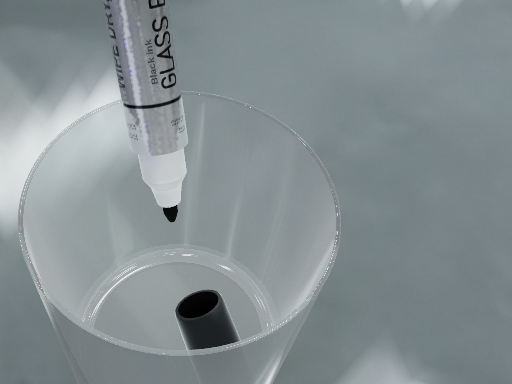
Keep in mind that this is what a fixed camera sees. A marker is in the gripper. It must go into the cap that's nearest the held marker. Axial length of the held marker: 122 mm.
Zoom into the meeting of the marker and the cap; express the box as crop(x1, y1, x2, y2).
crop(40, 114, 310, 384)
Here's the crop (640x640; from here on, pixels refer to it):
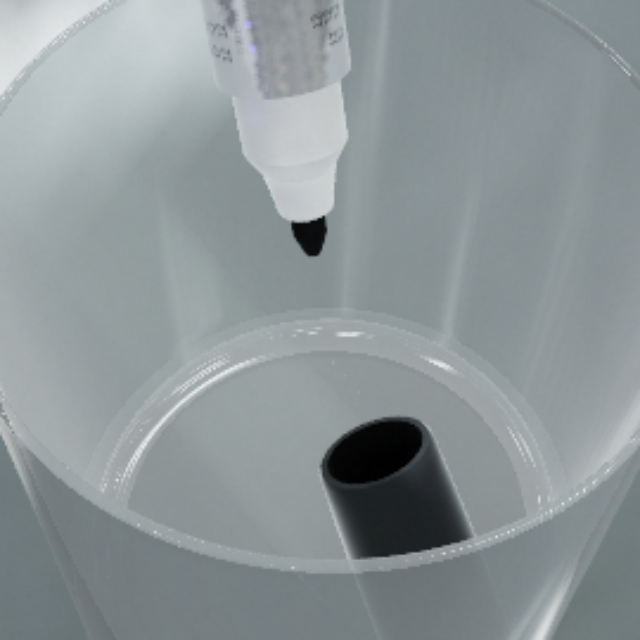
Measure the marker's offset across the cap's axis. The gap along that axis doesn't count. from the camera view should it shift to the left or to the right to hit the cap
to the left
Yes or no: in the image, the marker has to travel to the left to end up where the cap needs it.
Yes
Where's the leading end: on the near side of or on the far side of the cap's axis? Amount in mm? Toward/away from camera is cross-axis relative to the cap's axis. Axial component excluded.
Near side, 2.9 mm
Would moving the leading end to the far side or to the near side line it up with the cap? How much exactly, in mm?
Far side, 2.9 mm
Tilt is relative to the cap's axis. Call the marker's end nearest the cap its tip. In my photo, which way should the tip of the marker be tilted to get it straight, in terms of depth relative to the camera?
Toward the camera
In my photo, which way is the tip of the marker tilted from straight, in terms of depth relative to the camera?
Away from the camera
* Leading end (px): (313, 255)
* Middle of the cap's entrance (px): (375, 451)
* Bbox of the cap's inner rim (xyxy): [327, 420, 422, 484]
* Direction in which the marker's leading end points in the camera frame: [0.08, 0.89, 0.44]
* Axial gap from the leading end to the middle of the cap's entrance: 31.5 mm
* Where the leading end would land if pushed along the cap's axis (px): (391, 457)
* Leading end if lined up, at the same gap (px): (297, 251)
